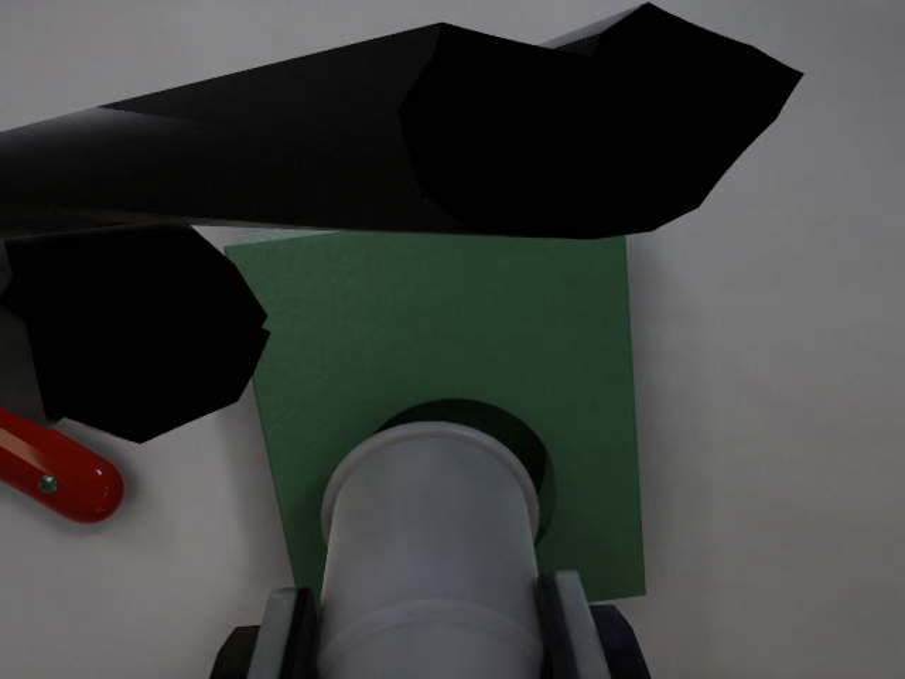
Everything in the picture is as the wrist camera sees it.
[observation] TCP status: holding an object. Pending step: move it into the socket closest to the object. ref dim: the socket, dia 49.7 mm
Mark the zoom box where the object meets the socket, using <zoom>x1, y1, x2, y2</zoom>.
<zoom>180, 209, 650, 679</zoom>
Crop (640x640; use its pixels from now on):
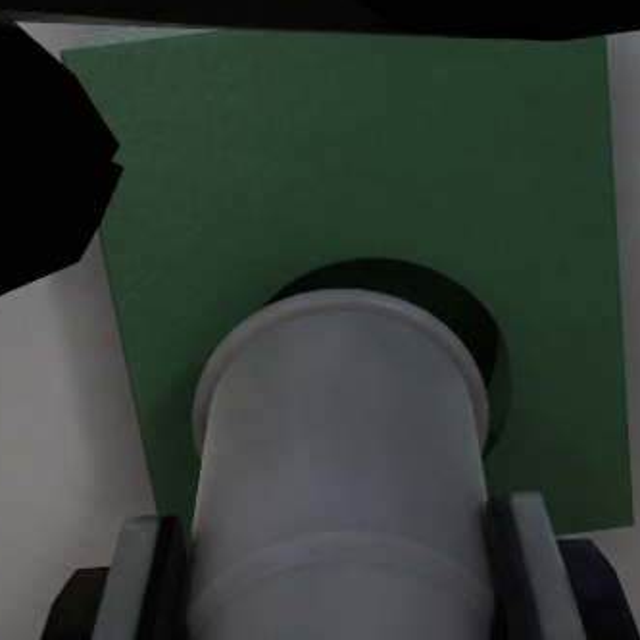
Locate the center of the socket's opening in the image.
(372, 390)
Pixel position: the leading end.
(341, 413)
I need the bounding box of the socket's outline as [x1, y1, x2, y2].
[231, 258, 512, 512]
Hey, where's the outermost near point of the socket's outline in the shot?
(368, 257)
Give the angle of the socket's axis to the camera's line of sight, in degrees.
28°
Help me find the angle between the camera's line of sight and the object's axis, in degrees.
34°
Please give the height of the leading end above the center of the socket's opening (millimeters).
15.3 mm
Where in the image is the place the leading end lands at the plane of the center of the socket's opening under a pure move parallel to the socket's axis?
(341, 369)
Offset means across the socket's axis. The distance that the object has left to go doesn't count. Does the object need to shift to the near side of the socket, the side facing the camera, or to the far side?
far
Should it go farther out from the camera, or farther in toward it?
Farther out from the camera, 4.3 mm.
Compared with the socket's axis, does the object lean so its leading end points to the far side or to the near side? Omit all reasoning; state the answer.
Near side
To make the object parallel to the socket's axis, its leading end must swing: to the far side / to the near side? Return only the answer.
Far side
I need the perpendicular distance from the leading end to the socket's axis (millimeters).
6.9 mm
